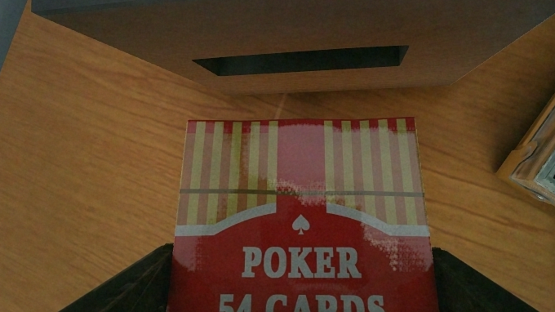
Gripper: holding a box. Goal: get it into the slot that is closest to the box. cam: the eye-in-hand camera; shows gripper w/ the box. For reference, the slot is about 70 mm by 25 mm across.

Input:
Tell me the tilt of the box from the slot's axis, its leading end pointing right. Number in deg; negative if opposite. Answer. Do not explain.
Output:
0
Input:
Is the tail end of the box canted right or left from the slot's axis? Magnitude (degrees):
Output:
0°
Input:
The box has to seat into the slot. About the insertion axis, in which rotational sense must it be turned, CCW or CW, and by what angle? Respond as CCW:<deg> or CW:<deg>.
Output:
CCW:9
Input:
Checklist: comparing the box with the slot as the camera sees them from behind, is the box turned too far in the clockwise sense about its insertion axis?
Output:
Yes
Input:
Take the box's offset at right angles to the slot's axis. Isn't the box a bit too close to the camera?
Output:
Yes
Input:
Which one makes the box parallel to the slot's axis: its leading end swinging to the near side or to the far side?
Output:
near side
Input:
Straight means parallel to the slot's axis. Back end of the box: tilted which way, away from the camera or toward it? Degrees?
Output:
Toward the camera, 15°
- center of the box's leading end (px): [300, 128]
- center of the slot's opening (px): [298, 62]
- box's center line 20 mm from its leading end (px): [300, 192]
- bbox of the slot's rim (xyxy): [187, 43, 411, 76]
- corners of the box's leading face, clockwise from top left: [184, 117], [417, 115], [397, 136], [206, 138]
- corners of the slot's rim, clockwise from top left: [187, 59], [411, 43], [399, 66], [219, 76]
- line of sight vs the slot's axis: 75°
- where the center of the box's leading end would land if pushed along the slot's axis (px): [299, 54]
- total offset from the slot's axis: 9.2 mm
